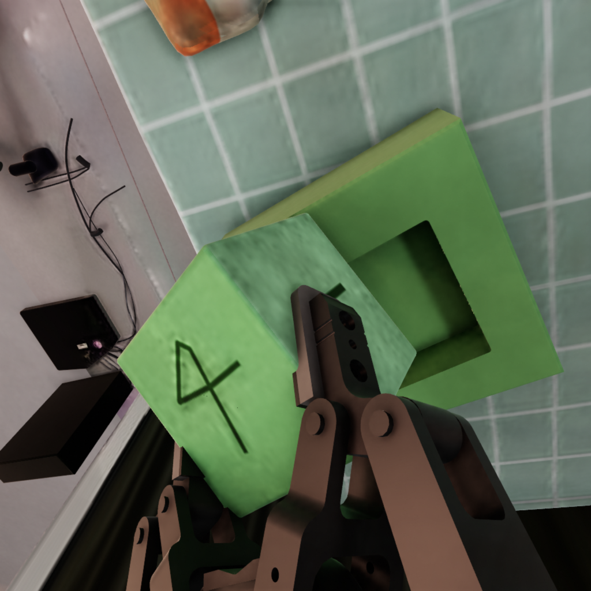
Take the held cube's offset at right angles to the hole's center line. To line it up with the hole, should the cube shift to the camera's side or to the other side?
the other side

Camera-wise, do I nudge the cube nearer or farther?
farther

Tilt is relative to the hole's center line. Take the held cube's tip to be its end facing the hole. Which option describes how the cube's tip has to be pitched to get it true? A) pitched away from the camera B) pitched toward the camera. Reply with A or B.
B

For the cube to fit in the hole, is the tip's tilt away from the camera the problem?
Yes

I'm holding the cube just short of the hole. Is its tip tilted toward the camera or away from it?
Away from the camera.

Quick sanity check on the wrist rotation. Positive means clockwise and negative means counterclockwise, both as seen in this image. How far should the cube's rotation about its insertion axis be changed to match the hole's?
14°

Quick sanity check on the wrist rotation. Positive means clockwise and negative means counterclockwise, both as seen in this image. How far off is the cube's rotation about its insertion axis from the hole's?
-14°

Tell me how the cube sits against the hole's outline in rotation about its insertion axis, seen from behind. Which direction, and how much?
Counterclockwise, 14 degrees

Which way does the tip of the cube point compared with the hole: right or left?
Right

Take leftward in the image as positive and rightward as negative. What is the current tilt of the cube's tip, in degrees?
-21°

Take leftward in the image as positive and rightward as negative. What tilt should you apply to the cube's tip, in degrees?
21°

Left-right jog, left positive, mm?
-37 mm
